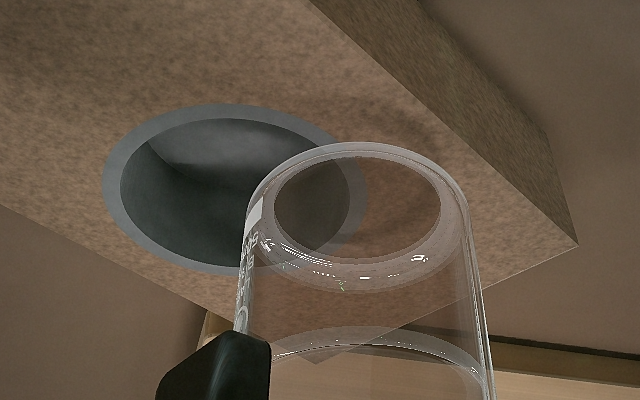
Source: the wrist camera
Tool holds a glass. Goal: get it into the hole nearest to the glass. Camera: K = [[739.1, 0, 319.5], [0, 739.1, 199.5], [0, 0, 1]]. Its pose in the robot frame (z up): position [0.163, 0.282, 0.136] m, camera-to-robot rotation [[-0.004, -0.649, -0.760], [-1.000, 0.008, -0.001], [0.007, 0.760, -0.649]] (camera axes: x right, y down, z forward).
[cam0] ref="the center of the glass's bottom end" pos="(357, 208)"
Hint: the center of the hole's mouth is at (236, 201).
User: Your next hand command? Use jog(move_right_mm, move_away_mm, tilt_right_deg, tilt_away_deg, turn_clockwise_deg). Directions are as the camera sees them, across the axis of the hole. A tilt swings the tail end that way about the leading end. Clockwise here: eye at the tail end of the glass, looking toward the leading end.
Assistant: jog(-24.5, 4.2, 2, 1, 0)

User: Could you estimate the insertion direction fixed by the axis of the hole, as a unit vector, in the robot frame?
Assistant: [0.00, 0.00, -1.00]

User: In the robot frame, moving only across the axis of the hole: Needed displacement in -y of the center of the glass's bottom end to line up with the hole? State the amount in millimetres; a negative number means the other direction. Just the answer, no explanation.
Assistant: -24.7

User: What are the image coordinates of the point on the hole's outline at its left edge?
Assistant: (121, 199)

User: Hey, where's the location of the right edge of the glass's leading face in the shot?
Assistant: (457, 213)

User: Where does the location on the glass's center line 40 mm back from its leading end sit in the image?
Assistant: (359, 394)

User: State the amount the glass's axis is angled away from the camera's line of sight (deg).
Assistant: 49°

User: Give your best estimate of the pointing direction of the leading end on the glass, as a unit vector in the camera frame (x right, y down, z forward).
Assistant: [0.02, -0.75, 0.66]

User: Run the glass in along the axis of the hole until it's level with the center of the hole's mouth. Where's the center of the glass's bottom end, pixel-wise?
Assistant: (356, 190)
